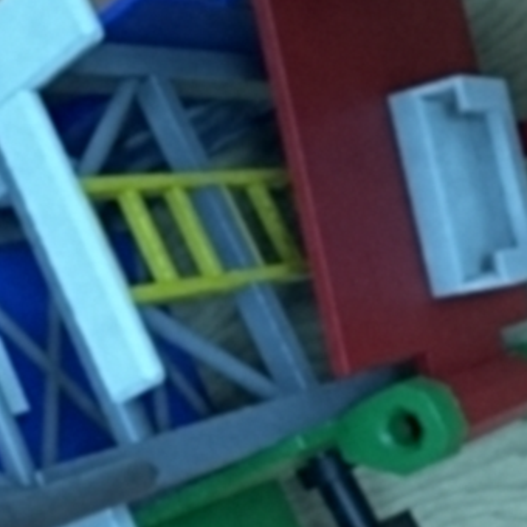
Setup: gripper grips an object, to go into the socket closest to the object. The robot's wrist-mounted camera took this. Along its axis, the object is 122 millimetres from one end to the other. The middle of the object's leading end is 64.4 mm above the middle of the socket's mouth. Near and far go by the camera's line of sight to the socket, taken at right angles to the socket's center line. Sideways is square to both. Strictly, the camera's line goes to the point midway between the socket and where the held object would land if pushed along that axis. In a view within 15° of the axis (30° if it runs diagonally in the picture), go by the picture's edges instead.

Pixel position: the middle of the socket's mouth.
(401, 430)

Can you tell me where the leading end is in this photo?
(153, 471)

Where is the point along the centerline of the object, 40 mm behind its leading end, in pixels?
(15, 519)

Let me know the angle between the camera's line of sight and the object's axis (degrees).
29°

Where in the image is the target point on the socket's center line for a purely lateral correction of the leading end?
(216, 503)

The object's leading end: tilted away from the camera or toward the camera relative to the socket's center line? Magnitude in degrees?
Away, 9°

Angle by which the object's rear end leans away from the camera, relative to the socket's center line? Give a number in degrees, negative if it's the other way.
-9

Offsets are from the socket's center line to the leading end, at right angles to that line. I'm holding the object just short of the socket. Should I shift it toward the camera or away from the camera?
I should shift it toward the camera.

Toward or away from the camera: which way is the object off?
Away from the camera
